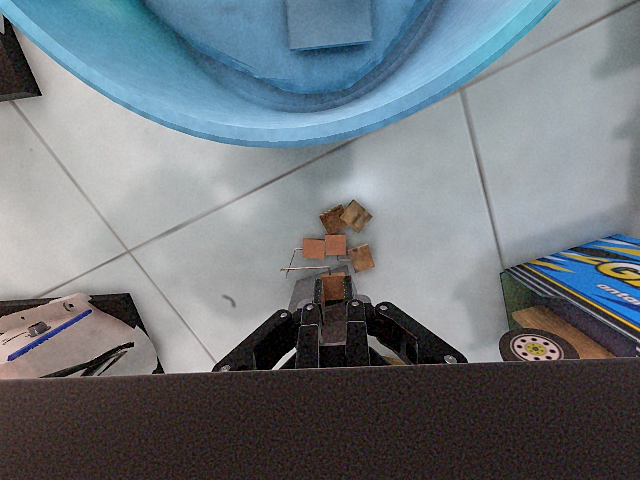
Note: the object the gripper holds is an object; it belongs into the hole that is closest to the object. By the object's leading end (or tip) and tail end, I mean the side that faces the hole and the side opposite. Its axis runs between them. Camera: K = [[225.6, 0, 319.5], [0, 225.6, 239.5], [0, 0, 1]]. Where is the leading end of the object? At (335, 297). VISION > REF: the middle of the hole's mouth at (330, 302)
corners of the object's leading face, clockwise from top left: (323, 296), (346, 295), (346, 298), (323, 300)
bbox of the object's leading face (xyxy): [323, 295, 346, 300]
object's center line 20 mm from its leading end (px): (332, 279)
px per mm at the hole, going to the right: 1.1
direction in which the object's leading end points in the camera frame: [0.12, 0.92, 0.38]
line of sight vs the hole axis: 57°
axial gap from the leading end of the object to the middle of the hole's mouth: 4.8 mm
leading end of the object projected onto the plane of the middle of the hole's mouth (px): (336, 301)
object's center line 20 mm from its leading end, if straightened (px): (327, 279)

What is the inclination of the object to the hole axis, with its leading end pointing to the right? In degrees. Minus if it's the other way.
-13

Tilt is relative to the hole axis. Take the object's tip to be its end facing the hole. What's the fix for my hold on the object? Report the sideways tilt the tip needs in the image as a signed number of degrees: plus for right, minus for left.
13°

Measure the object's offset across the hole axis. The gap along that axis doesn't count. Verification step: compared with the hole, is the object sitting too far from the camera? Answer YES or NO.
NO

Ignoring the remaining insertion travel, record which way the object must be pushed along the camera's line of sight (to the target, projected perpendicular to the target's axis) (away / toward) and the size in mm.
Away, 3.2 mm

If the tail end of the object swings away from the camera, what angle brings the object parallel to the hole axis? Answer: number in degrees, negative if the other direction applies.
6
